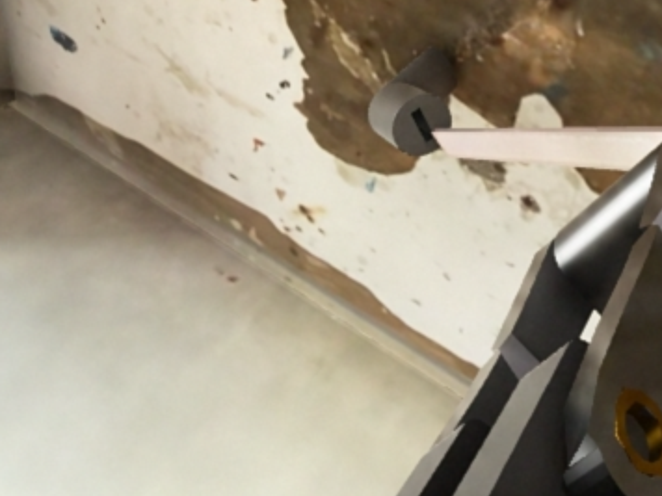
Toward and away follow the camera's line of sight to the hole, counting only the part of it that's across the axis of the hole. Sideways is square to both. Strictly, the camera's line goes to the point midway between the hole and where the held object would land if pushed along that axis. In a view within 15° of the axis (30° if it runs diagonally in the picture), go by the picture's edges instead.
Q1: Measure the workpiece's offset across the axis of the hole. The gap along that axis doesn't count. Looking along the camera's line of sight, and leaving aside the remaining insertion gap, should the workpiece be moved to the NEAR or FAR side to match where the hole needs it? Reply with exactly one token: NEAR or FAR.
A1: NEAR

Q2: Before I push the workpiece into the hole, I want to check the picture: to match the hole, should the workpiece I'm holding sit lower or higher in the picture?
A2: higher

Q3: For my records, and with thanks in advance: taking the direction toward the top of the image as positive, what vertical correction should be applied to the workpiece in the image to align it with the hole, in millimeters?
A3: +2.6 mm

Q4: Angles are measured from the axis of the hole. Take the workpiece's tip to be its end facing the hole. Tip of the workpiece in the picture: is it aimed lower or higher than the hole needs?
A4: lower
